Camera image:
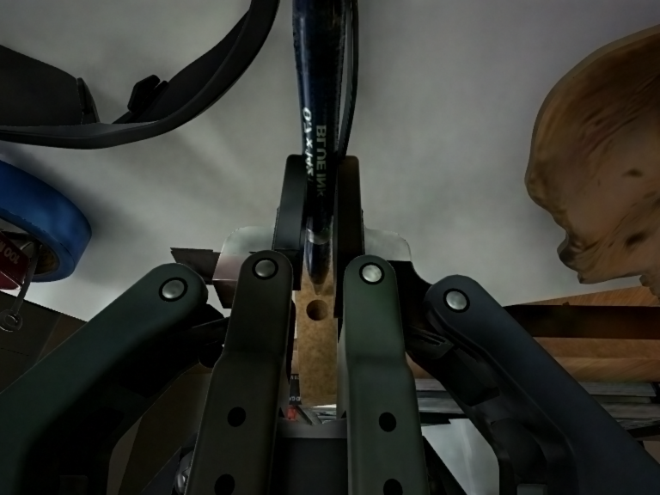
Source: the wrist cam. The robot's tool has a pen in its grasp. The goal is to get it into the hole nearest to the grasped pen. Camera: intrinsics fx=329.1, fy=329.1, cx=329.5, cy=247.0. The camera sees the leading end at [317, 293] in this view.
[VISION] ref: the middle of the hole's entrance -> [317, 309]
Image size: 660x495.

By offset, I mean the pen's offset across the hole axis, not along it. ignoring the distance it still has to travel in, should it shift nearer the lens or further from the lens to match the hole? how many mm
nearer the lens, 7.1 mm

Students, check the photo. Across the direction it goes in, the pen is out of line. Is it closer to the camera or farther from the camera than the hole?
Farther

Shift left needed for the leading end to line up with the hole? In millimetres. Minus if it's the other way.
0.4

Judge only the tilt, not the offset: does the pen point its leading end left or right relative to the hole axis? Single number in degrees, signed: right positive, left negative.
-1
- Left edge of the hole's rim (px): [306, 310]
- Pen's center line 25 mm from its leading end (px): [317, 268]
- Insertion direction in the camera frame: [-0.02, 0.57, 0.82]
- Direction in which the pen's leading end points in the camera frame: [-0.03, 0.56, 0.82]
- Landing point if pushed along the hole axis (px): [317, 297]
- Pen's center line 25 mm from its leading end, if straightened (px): [317, 268]
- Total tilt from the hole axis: 1 deg
